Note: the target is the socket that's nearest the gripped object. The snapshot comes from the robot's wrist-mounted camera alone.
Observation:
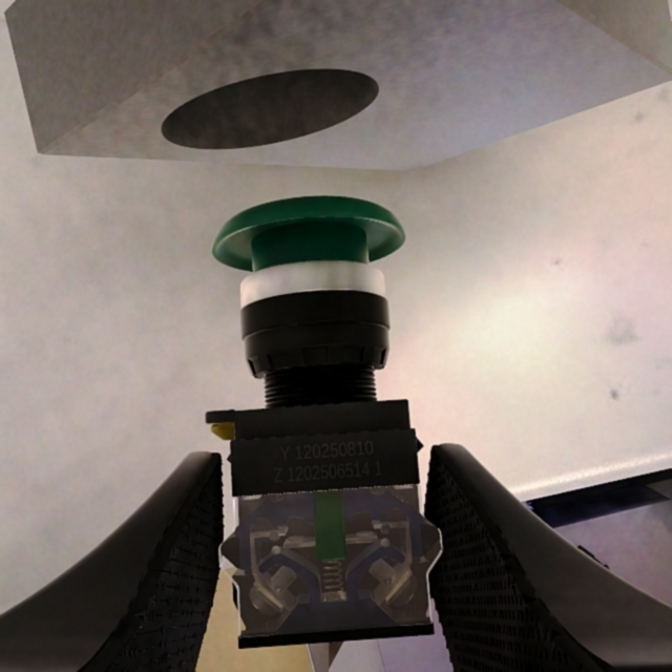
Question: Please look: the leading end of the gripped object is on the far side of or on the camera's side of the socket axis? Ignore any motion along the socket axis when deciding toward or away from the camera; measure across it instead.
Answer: far side
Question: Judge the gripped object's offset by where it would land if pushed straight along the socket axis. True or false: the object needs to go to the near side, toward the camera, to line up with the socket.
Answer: True
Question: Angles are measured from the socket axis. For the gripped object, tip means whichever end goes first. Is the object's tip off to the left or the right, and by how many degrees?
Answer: The right, 8°
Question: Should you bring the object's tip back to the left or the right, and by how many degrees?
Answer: The left, 8°
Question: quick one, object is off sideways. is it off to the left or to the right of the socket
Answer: to the right
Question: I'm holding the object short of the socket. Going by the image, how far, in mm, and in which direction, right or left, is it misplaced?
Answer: 3 mm, right
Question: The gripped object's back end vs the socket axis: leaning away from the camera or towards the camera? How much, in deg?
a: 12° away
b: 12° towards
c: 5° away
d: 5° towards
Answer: b
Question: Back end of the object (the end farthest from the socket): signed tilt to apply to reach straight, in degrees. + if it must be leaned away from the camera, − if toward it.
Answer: 12°
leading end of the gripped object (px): x=309, y=221
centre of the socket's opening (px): x=271, y=114
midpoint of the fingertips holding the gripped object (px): x=329, y=482
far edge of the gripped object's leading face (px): x=311, y=246
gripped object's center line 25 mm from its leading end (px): x=317, y=342
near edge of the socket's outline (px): x=261, y=75
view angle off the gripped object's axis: 71°
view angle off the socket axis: 73°
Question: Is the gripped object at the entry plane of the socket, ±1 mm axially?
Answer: no
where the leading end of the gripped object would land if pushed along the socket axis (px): x=286, y=115
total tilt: 15°
